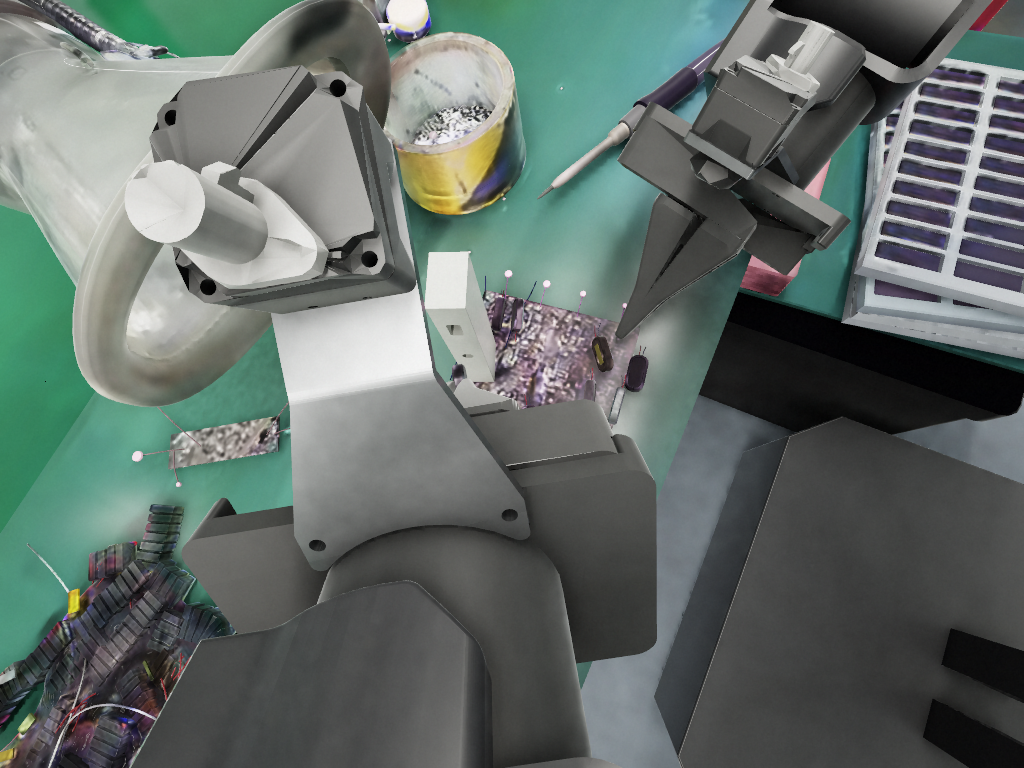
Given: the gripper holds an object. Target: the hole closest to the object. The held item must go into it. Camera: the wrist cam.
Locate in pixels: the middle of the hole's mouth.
(455, 330)
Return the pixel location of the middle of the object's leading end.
(458, 365)
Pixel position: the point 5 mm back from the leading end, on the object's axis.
(459, 375)
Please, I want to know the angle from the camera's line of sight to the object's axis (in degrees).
71°
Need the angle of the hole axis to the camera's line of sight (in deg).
68°
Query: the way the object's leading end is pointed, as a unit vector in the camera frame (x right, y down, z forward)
[-0.15, -0.95, 0.27]
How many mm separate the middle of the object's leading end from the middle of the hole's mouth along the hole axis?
13.2 mm
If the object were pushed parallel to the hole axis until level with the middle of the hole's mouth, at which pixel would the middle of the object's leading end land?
(460, 337)
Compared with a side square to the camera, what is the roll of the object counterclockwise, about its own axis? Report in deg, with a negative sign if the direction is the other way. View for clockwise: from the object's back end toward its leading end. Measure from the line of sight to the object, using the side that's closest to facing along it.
8
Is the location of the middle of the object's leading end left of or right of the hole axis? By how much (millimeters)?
right, 2.3 mm
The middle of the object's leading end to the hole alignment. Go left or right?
left
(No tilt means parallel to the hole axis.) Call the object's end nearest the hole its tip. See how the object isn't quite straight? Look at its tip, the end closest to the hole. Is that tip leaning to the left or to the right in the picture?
Left
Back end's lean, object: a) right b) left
a
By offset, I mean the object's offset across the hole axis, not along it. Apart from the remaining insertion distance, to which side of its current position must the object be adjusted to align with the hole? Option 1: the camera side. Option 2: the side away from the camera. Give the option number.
1
